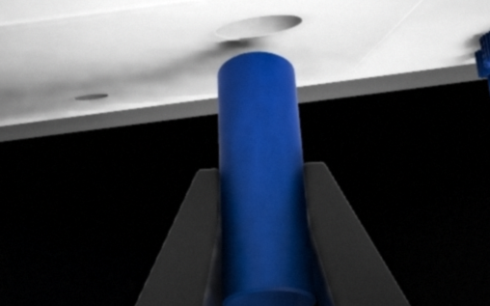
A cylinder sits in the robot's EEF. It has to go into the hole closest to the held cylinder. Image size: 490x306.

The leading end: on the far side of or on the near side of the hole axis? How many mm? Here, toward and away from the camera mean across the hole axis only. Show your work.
Leading end at (256, 74), hole at (258, 27)
Gap along the axis ≈ 7.1 mm
Pushed straight in, it lands at (251, 40)
Its miss has a component of 11.9 px to the far side
Scale that way ≈ 1.05 px/mm
Offset = 11.9 / 1.05 = 11.3 mm
=> far side, 11.3 mm

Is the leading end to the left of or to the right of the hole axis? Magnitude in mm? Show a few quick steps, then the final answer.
Leading end at (256, 74), hole at (258, 27)
Gap along the axis ≈ 7.1 mm
Pushed straight in, it lands at (251, 40)
Its miss has a component of 9.0 px left
Scale that way ≈ 4.95 px/mm
Offset = 9.0 / 4.95 = 1.8 mm
=> left, 1.8 mm

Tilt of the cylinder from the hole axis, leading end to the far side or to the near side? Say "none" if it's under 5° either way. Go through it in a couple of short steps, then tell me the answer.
If it were straight, the cylinder would be seen about 81° from end-on
It's seen about 54° from end-on
Its tail end leans 81 - 54 = 27° to the near side, so its leading end points to the far side
=> far side

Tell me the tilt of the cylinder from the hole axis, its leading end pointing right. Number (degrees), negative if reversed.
4
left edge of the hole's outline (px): (215, 33)
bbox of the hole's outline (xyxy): [215, 15, 301, 38]
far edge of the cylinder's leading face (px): (258, 95)
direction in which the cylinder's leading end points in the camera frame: [-0.03, -0.84, 0.55]
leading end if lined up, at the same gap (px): (263, 63)
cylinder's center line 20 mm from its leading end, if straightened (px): (269, 169)
